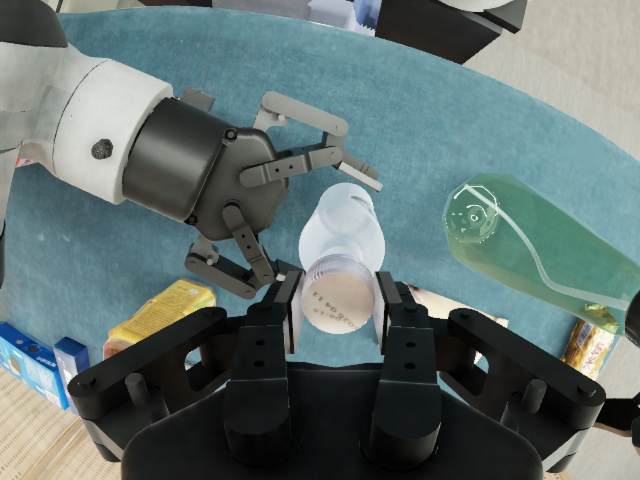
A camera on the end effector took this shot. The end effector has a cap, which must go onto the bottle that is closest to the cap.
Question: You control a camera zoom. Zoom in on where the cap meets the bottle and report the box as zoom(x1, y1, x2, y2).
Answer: zoom(290, 210, 400, 320)
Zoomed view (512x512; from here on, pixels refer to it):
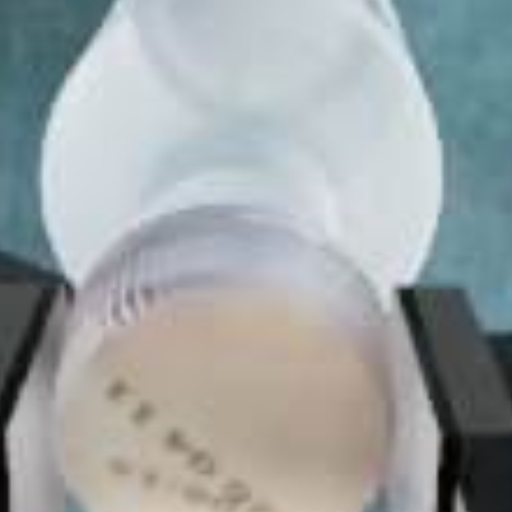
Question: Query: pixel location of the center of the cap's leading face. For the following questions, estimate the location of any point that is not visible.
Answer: (227, 354)
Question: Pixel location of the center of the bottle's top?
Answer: (231, 271)
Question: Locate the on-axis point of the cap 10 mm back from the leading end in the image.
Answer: (226, 400)
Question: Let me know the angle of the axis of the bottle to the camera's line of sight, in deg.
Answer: 19
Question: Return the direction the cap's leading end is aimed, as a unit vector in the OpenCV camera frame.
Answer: [0.06, -0.30, 0.95]
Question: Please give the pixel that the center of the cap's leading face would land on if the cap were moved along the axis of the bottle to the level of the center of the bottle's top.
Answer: (234, 266)
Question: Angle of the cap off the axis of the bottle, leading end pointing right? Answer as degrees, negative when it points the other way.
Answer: -1
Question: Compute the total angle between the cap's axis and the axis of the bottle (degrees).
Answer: 4
